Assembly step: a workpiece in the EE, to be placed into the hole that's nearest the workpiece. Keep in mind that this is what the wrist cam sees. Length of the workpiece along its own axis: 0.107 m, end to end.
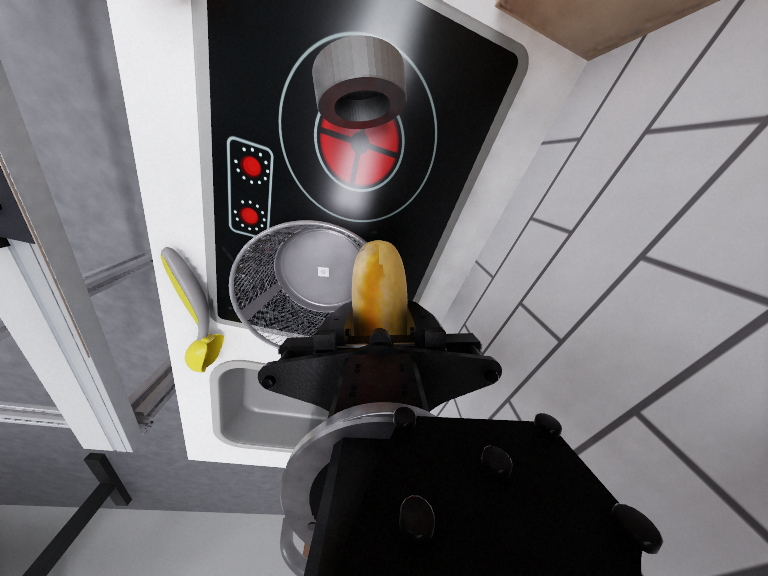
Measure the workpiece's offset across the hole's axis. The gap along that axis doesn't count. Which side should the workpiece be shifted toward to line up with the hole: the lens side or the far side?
the lens side
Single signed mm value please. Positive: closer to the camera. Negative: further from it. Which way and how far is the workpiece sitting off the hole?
-8
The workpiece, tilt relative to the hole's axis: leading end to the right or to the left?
Right
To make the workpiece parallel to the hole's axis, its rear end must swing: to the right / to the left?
Right
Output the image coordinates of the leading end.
(377,240)
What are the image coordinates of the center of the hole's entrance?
(362,107)
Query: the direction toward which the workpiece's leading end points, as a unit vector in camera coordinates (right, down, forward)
[-0.03, -0.98, -0.21]
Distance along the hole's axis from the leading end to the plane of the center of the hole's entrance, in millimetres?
68 mm
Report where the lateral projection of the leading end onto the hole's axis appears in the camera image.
(377,240)
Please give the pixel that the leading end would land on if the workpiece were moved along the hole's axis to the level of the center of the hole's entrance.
(364,116)
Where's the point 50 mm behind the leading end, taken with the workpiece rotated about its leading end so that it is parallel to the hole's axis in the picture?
(386,315)
